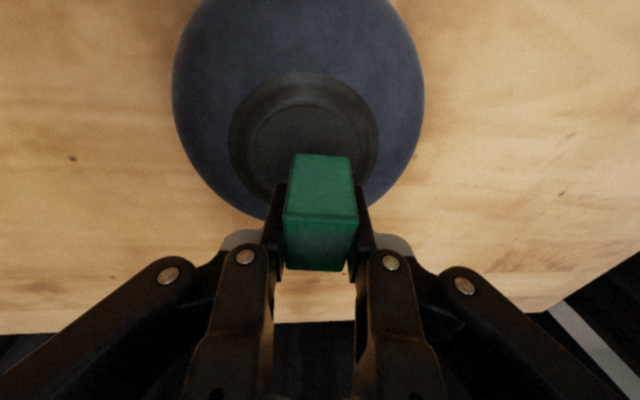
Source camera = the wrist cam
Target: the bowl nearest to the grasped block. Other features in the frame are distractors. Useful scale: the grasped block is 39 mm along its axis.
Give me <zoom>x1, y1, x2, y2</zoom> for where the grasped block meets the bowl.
<zoom>180, 60, 450, 330</zoom>
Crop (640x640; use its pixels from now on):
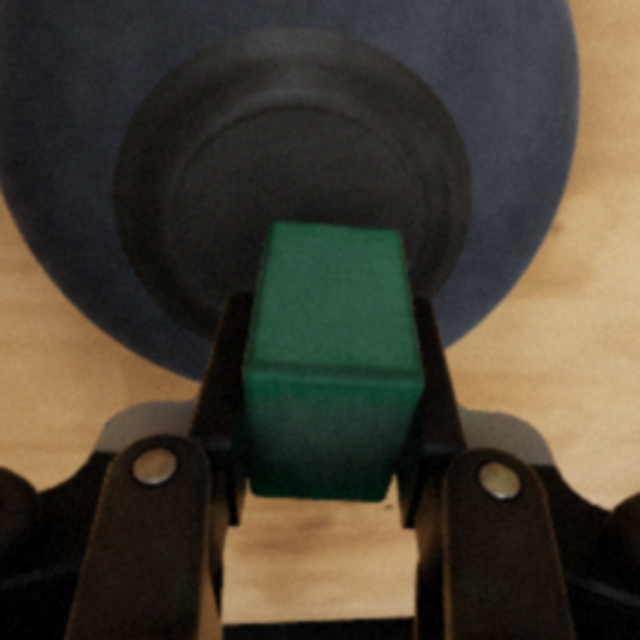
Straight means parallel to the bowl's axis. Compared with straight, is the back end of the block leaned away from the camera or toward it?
Away from the camera
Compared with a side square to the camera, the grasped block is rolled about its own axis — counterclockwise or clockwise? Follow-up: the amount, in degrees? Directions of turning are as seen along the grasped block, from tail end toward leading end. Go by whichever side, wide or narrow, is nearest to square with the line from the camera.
3.9 deg clockwise
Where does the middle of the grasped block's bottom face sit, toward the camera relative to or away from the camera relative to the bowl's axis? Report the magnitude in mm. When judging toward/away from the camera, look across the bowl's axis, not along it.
8.0 mm away
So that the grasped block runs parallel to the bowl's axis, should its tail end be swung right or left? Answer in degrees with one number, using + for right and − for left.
5.4
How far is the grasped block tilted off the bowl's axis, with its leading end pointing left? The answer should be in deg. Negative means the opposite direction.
-5.4
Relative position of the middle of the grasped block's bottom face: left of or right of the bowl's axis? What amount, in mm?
5.1 mm right
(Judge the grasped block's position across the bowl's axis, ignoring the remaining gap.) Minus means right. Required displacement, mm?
5.1 mm
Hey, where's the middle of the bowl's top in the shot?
(298, 235)
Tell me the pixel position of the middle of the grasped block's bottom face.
(328, 292)
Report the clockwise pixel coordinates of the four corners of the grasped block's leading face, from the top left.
(268, 215), (402, 226), (375, 353), (268, 346)
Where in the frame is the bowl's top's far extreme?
(311, 348)
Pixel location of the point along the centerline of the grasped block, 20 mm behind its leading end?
(326, 362)
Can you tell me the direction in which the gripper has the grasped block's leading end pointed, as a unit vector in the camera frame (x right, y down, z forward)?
[0.01, -0.70, 0.71]
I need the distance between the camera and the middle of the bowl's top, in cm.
11.6 cm
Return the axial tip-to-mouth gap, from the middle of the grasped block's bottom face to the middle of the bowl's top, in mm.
12.1
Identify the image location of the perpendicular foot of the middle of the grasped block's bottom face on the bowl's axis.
(300, 263)
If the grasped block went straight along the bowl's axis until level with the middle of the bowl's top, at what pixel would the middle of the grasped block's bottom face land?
(324, 263)
